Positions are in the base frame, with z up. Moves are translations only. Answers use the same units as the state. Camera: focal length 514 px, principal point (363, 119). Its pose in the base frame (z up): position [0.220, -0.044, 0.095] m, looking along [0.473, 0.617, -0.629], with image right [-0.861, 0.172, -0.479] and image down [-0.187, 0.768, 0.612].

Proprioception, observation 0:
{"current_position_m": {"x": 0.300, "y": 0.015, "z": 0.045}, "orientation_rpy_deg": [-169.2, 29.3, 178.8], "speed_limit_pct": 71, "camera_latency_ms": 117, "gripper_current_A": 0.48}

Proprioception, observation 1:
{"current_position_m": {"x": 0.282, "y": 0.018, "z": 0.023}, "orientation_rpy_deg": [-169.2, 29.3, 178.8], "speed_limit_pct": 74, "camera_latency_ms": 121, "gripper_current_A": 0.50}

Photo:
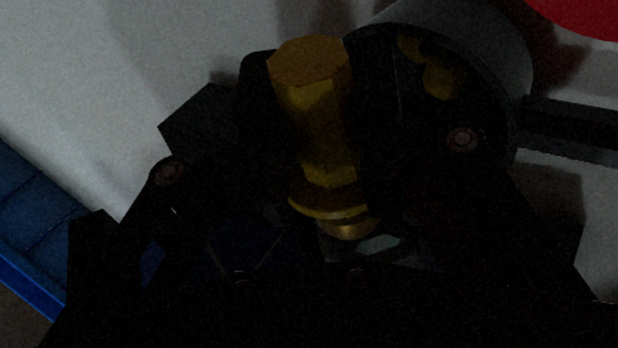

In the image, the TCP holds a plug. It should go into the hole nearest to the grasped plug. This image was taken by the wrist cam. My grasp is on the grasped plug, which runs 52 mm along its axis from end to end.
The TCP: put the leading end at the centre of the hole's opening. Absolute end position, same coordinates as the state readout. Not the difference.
{"x": 0.279, "y": 0.022, "z": 0.020}

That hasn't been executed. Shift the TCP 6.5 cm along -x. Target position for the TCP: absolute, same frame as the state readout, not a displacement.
{"x": 0.217, "y": 0.018, "z": 0.023}

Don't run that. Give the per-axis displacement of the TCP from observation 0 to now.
{"x": -0.018, "y": 0.003, "z": -0.022}
